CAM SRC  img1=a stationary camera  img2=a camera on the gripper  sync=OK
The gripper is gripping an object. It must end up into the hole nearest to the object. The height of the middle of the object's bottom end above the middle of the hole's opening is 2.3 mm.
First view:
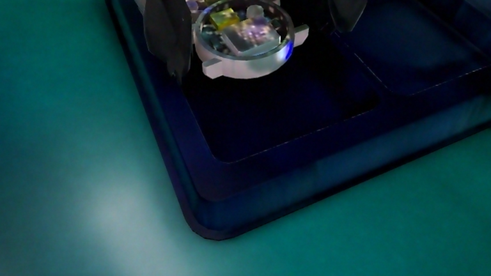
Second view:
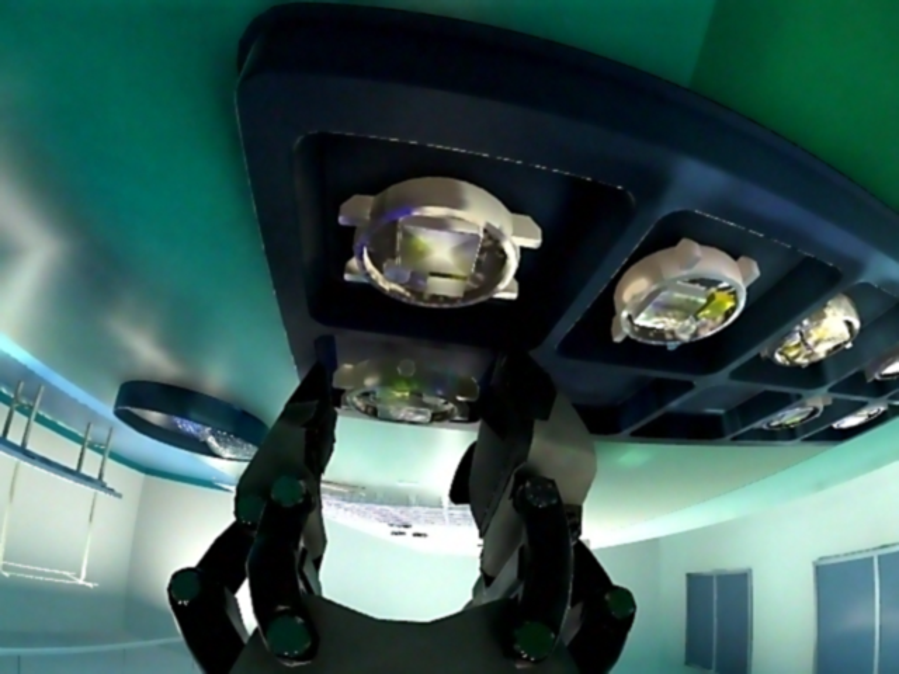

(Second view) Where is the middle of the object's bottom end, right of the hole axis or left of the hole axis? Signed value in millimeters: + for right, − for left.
-1
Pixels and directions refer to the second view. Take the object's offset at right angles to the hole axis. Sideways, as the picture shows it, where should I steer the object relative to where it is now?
Further right
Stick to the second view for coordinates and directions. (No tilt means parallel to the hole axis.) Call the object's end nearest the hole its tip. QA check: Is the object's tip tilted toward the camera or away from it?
The tip is tilted 2° toward the camera.
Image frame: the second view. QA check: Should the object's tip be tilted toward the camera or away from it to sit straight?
The tip should be tilted 2° away from the camera.
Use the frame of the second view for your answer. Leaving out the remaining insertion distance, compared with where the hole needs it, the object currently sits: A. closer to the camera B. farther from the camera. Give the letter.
A
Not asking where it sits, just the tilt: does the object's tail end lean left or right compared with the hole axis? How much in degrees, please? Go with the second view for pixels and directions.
0 degrees
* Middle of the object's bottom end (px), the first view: (244, 46)
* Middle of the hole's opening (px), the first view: (264, 72)
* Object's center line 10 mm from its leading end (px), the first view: (244, 25)
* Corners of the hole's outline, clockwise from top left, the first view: (160, 44), (297, 5), (386, 103), (217, 167)
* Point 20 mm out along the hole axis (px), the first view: (266, 26)
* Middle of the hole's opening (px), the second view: (410, 388)
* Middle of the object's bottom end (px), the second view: (407, 378)
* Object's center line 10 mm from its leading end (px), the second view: (404, 408)
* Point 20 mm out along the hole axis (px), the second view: (405, 444)
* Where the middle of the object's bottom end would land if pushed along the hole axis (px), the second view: (407, 371)
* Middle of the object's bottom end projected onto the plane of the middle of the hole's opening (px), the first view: (244, 51)
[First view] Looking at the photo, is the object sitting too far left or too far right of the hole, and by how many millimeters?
Too far left, 8 mm
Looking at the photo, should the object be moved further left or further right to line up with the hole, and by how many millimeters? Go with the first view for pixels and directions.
Further right, 8 mm
